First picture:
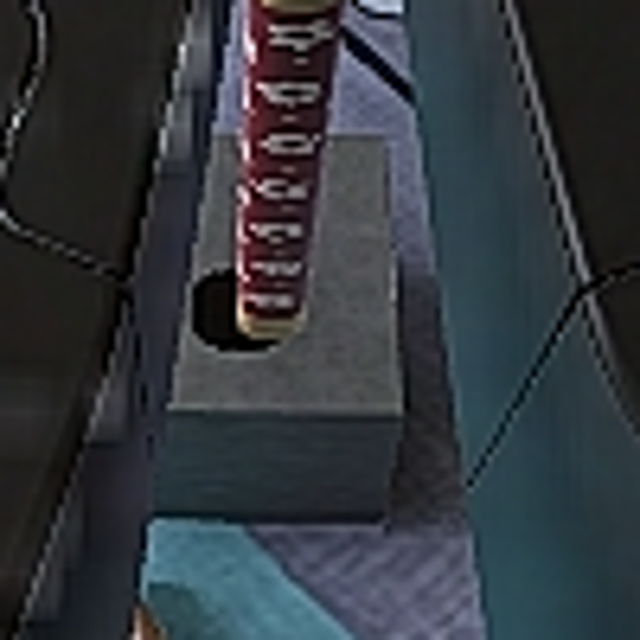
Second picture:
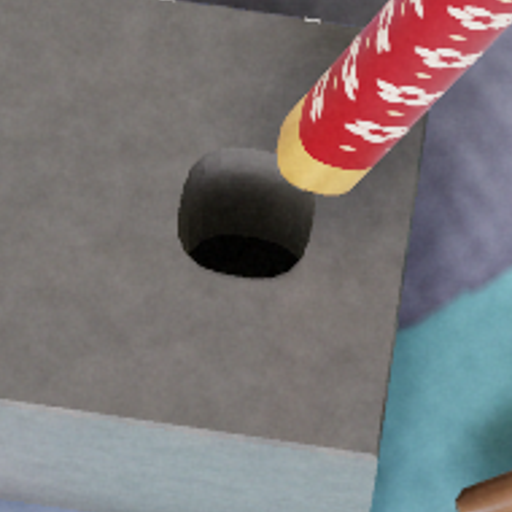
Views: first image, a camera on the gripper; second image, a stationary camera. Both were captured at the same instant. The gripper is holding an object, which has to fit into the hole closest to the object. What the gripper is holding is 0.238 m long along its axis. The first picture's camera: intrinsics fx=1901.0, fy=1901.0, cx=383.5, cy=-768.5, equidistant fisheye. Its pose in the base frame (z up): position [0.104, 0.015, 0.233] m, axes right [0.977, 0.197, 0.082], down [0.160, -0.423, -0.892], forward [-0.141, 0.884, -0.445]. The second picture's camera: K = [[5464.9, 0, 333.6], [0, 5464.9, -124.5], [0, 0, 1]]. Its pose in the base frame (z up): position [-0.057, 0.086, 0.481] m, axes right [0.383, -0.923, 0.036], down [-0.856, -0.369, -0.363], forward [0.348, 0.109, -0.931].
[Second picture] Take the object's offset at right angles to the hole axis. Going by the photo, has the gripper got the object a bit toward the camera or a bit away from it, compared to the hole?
A bit away from the camera, 3.0 mm.

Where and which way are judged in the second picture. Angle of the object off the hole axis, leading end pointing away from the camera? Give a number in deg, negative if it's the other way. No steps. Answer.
2

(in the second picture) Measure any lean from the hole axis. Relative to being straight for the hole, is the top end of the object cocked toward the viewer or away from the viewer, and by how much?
Toward the viewer, 2°
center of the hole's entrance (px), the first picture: (239, 310)
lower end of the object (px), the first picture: (271, 312)
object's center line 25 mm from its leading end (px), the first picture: (276, 238)
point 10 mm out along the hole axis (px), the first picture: (241, 267)
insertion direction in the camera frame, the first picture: [-0.08, 0.89, 0.45]
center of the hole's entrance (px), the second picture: (246, 212)
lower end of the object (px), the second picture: (318, 153)
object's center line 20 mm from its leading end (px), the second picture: (377, 89)
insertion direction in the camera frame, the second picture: [-0.04, 0.36, 0.93]
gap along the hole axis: 8.9 mm
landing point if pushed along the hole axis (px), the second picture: (314, 185)
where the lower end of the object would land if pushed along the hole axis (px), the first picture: (268, 349)
